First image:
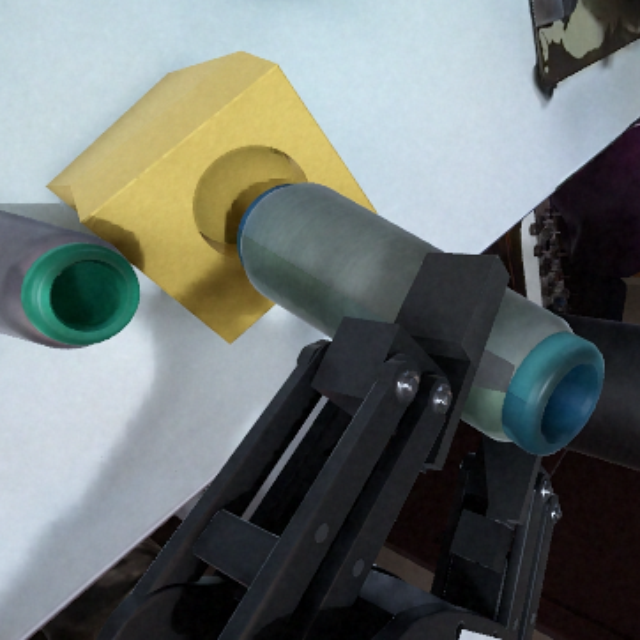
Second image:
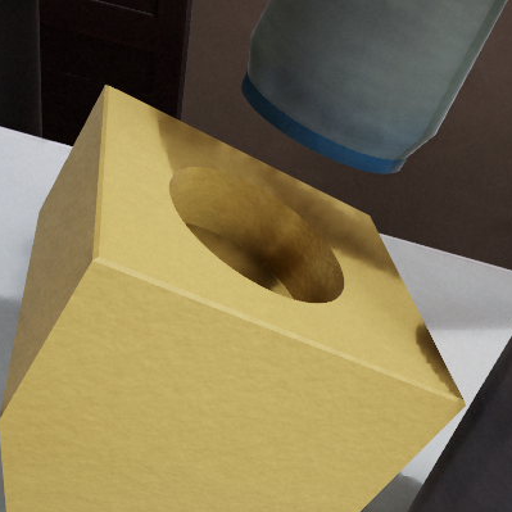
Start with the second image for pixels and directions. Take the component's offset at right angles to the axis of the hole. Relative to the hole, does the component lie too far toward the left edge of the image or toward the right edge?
It lies too far toward the left edge.
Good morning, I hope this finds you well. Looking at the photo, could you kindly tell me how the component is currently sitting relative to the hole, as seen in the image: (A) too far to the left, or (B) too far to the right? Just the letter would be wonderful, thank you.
A
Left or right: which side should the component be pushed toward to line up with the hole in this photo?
right
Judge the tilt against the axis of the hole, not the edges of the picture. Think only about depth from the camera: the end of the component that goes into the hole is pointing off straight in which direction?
Away from the camera
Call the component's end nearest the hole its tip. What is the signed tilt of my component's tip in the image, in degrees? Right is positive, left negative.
6°
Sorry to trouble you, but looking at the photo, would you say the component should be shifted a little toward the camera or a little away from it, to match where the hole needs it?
toward
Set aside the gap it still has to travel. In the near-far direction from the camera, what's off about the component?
It's too far from the camera.
